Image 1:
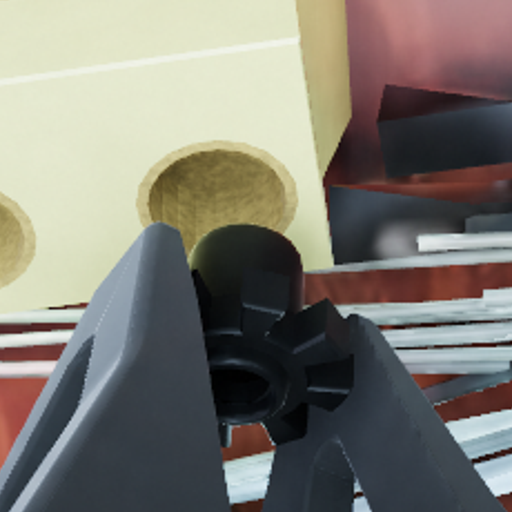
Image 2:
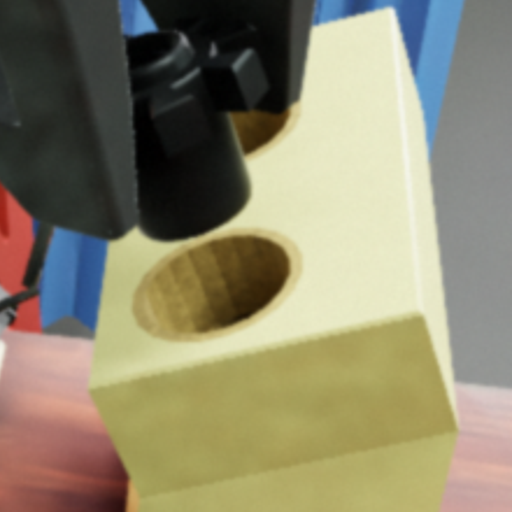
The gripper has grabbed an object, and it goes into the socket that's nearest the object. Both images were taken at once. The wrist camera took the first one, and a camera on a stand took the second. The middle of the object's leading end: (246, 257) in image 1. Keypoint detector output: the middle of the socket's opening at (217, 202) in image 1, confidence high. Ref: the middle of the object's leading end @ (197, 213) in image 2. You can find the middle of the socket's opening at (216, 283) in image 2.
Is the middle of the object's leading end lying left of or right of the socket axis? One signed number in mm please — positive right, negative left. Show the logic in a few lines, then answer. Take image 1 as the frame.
Leading end at (246, 257), socket at (217, 202)
Gap along the axis ≈ 12.5 mm
Pushed straight in, it lands at (242, 188)
Its miss has a component of 26.0 px right
Scale that way ≈ 7.69 px/mm
Offset = 26.0 / 7.69 = 3.4 mm
Answer: 3.4
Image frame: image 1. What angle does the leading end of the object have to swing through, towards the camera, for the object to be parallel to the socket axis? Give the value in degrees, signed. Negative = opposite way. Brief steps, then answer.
If it were straight, the object would be seen about 45° from end-on
It's seen about 48° from end-on
Its tail end leans 48 - 45 = 3° away from the camera, so its leading end points towards the camera
Answer: -3
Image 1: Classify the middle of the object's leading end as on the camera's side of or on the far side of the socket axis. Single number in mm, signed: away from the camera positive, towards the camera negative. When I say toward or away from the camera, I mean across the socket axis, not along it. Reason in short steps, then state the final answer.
Image 1: leading end at (246, 257), socket at (217, 202)
Image 2: leading end at (197, 213), socket at (216, 283)
Let g be the gap along the axis, d the offset away from image 1's camera, and s the offset to the right in image 1
s ≈ 3.4 mm
In image 1 it looks 6.8 mm out along the axis: 0.68 g + 0.74 d - 0.01 s = 6.8
In image 2 it looks 0.8 mm across the axis (right is positive): -0.93 d - 0.36 s = 0.8
Solving: g = 12.4 mm, d = -2.2 mm
Answer: -2.2
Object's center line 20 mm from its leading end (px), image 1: (232, 396)
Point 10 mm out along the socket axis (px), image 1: (219, 257)
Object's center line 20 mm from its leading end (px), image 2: (133, 53)
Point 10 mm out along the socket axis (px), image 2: (190, 216)
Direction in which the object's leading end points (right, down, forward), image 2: [0.30, 0.81, 0.50]
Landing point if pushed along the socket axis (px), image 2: (230, 298)
